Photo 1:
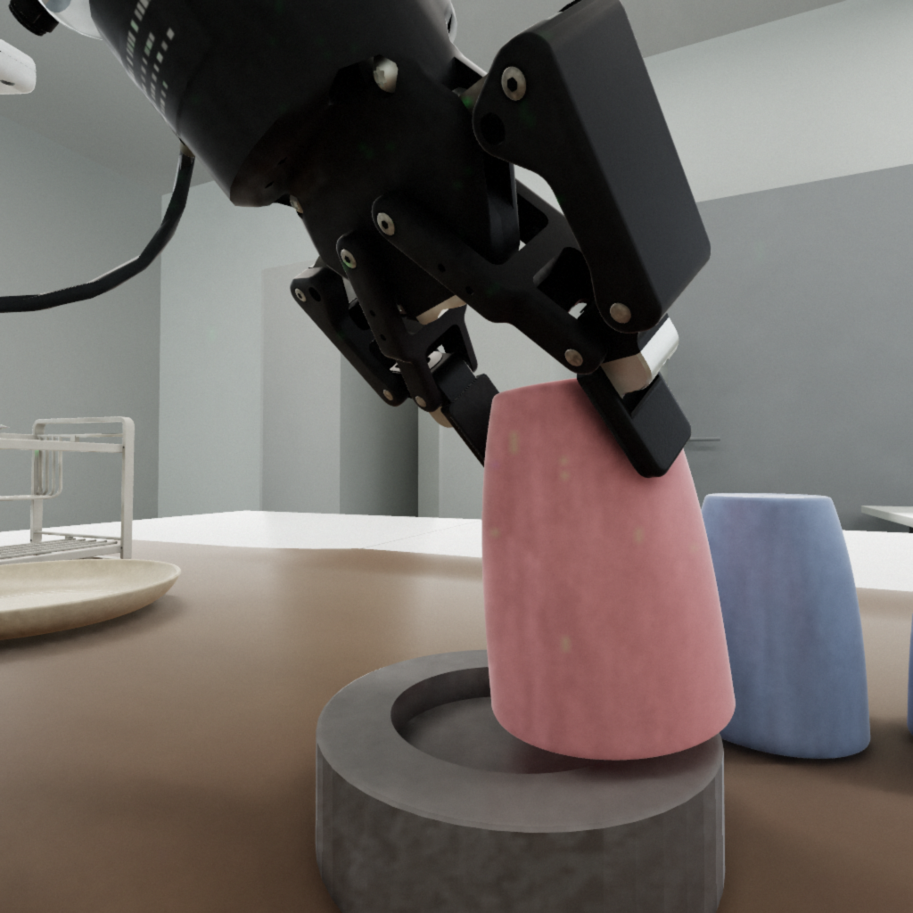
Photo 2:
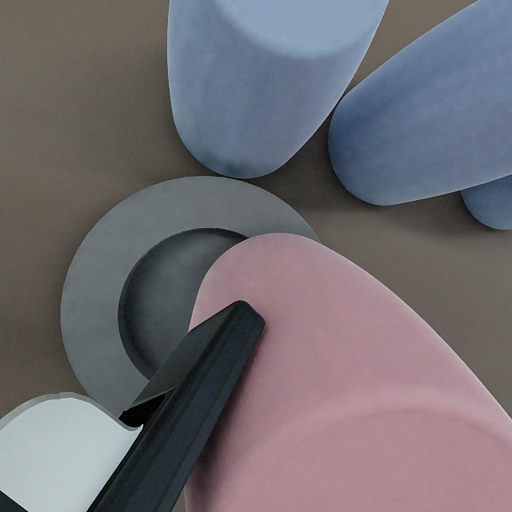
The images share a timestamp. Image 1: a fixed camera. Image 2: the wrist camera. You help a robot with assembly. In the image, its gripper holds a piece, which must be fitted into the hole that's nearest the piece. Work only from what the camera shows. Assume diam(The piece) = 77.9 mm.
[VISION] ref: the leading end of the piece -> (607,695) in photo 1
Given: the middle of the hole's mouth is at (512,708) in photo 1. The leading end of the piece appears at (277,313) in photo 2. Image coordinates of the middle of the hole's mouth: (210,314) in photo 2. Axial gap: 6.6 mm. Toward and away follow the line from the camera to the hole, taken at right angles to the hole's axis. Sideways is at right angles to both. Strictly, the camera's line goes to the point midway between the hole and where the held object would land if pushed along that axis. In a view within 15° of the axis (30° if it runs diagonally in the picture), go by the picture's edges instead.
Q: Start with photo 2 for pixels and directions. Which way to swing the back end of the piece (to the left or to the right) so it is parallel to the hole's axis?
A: right

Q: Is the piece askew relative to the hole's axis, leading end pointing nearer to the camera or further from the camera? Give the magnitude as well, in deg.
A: 0.5 degrees nearer

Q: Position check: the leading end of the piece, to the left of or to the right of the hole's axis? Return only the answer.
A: right

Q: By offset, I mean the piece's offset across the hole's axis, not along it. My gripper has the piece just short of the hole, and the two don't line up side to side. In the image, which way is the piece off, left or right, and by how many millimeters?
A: Right, 28.6 mm
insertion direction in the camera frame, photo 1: [0.00, 1.00, -0.02]
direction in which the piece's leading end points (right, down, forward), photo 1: [0.12, 0.99, 0.02]
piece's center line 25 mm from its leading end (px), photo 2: (286,335)
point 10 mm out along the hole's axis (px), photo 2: (211,320)
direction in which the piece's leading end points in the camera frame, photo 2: [-0.07, -0.15, 0.99]
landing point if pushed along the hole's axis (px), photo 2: (274,310)
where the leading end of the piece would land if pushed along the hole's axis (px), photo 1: (607,715)
